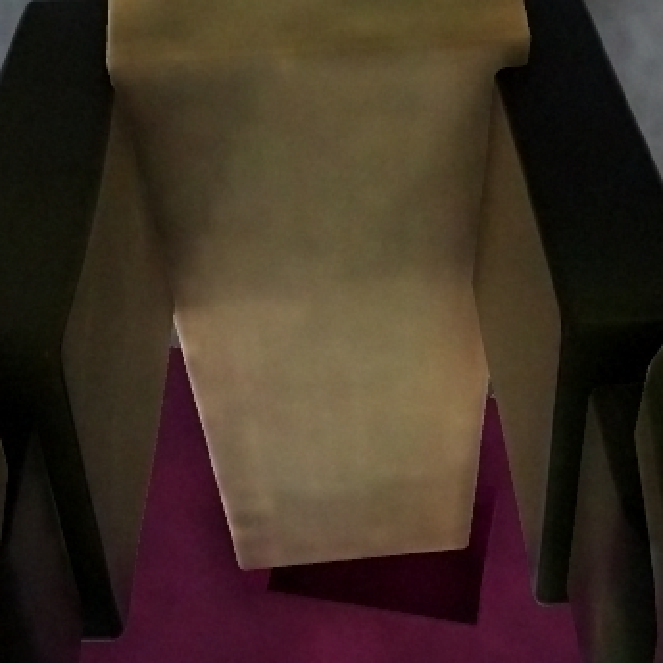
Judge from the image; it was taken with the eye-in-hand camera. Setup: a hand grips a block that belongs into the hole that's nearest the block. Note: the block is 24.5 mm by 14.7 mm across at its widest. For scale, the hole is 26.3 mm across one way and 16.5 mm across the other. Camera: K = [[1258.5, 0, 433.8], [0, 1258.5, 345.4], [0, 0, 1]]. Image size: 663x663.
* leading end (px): (349, 499)
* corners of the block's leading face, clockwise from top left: (235, 450), (452, 430), (469, 549), (239, 572)
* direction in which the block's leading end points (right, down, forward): [-0.03, 0.54, 0.84]
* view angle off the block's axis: 26°
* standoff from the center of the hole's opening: 2.8 mm
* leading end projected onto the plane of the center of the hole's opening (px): (350, 509)
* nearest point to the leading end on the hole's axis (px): (371, 524)
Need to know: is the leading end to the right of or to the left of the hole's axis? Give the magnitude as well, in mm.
2.3 mm left
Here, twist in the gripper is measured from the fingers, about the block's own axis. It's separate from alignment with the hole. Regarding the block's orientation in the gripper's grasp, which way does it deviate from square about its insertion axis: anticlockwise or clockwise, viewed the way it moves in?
Anticlockwise
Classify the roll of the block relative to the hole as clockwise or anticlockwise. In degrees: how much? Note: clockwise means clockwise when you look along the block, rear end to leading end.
16° anticlockwise
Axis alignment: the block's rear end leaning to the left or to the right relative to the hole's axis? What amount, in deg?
1° left
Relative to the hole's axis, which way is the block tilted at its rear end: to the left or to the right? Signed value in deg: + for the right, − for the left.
-1
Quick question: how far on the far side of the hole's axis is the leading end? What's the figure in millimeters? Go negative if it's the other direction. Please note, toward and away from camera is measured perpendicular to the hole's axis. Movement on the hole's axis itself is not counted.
3.1
